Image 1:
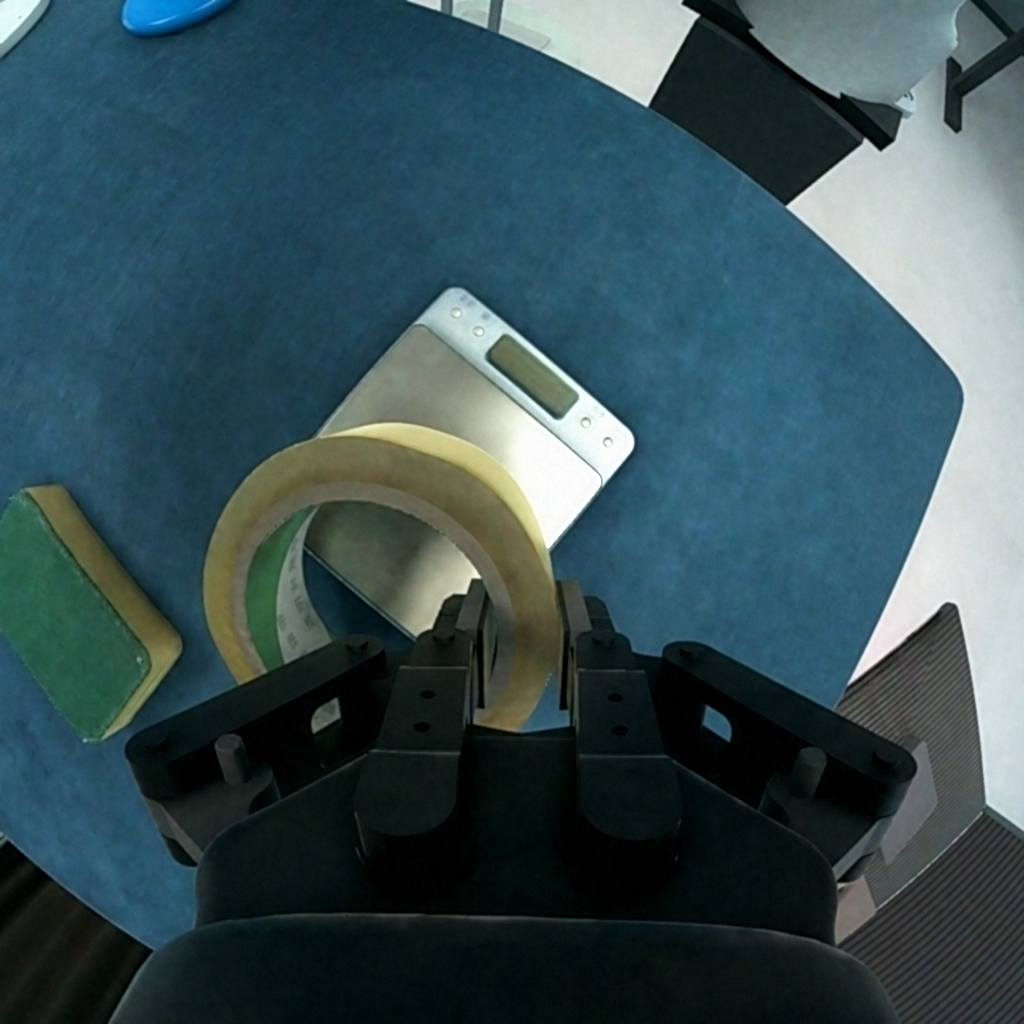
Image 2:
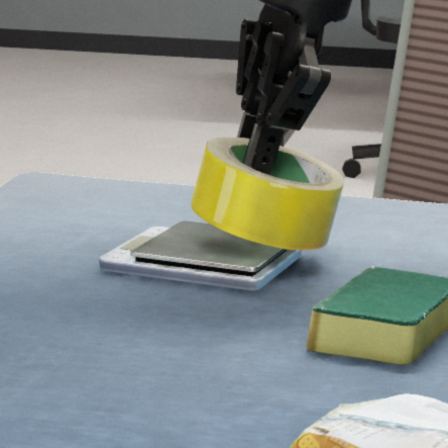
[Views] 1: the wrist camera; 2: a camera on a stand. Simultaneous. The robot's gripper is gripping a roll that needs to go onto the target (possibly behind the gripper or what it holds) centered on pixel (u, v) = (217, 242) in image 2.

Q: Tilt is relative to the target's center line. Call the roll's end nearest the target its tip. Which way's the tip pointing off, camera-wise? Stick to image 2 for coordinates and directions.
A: Away from the camera.
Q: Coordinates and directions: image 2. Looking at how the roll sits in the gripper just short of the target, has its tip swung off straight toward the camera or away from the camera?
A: Its tip has swung 3° away from the camera.
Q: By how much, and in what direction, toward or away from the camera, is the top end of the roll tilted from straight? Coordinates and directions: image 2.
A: 3° toward the camera
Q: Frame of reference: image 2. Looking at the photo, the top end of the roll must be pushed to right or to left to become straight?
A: left
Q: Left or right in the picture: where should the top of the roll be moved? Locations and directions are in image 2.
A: Left
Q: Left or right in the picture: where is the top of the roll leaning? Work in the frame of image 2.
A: Right
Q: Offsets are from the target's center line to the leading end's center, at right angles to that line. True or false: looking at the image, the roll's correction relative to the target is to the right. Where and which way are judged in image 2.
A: False
